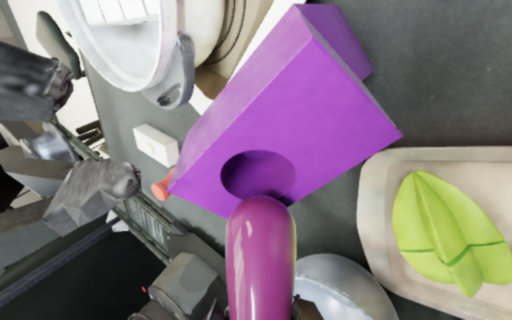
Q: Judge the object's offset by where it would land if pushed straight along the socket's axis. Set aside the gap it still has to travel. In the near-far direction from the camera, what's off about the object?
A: It's too far from the camera.
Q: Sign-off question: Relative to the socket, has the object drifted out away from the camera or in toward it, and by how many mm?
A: Out away from the camera, 11 mm
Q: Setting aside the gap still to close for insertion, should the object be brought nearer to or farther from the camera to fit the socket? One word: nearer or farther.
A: nearer
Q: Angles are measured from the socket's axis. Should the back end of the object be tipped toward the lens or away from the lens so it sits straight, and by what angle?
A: Toward the lens, 20°
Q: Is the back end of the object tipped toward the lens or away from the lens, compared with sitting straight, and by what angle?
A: Away from the lens, 20°
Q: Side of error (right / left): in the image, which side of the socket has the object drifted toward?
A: Right
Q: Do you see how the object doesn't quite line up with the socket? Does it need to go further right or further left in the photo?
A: It needs to go further left.
